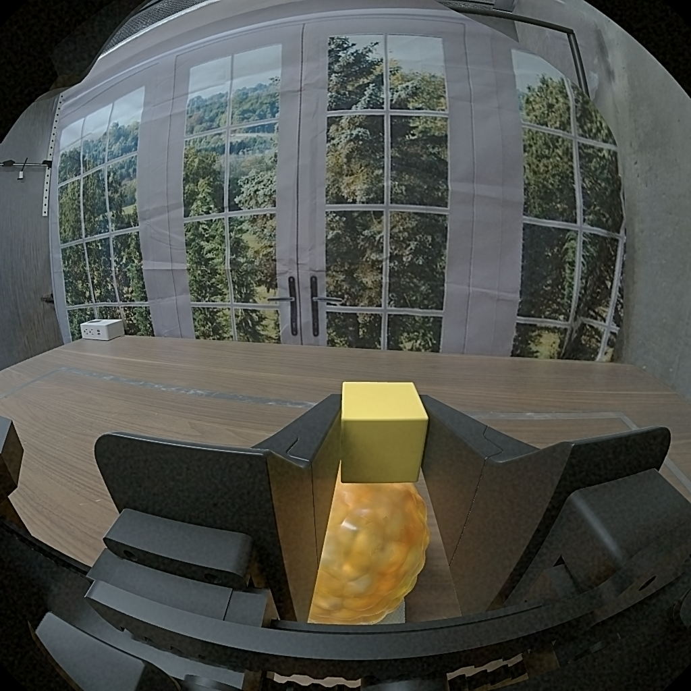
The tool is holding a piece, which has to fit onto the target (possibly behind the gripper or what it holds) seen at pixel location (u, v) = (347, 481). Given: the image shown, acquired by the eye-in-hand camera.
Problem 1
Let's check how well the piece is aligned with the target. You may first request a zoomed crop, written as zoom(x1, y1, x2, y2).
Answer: zoom(270, 360, 500, 590)
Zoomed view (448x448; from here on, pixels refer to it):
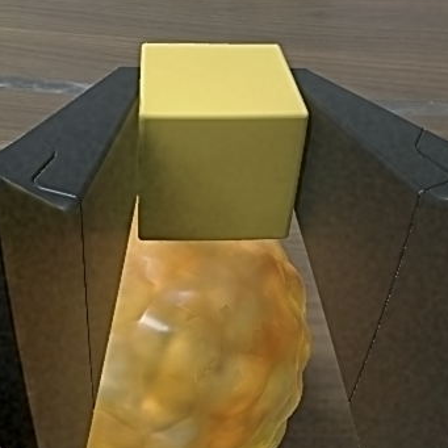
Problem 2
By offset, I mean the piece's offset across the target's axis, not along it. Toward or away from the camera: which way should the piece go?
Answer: Away from the camera
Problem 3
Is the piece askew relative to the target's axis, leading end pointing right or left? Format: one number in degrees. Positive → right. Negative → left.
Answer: -0.7
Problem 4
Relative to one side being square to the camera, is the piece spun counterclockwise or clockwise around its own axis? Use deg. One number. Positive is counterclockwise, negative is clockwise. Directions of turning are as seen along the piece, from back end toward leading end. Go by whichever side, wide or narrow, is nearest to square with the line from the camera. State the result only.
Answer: 7.2
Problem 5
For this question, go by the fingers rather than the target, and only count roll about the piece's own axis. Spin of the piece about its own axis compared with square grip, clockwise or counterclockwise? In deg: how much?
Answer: counterclockwise, 0.5°
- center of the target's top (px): (150, 238)
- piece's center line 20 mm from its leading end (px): (216, 99)
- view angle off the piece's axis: 51.7°
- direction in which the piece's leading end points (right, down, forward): [-0.01, 0.95, 0.31]
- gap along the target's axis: 2.22 cm
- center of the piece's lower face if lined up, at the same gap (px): (151, 153)
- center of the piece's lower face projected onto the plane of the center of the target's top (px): (202, 283)
